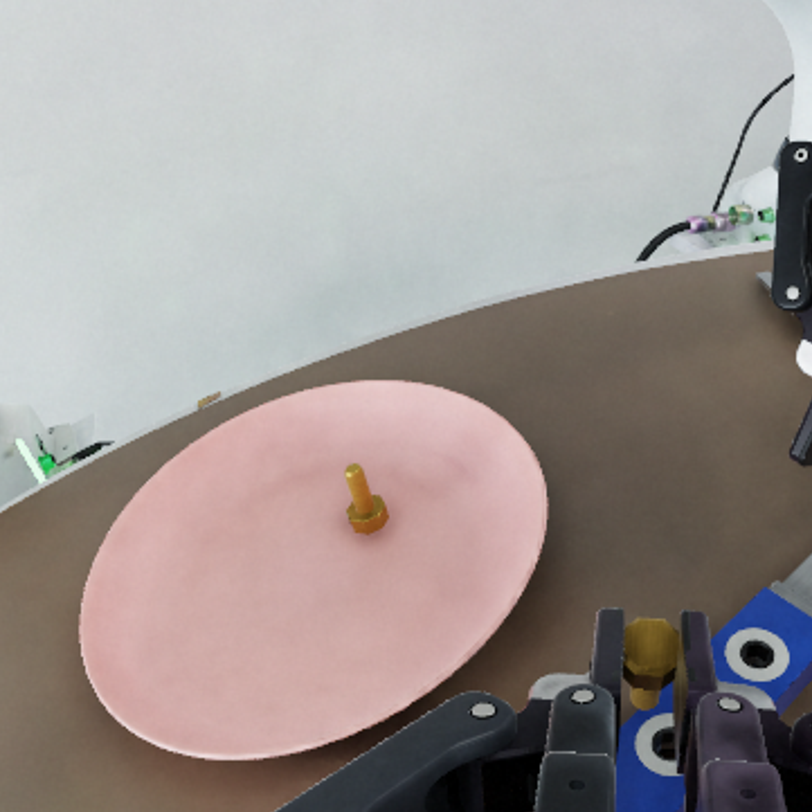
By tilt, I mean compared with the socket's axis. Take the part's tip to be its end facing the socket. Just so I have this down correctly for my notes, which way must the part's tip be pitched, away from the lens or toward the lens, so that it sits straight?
Toward
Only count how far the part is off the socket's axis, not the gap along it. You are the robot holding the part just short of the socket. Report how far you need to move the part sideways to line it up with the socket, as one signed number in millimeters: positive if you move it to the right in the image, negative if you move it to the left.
+8.6 mm
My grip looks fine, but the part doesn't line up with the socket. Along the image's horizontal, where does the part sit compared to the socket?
To the left of it.
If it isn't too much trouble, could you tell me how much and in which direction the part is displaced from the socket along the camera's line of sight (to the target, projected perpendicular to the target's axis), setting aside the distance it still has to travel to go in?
2.5 mm away from the camera
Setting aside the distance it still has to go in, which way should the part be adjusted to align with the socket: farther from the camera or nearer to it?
Nearer
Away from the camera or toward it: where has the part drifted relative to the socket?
Away from it
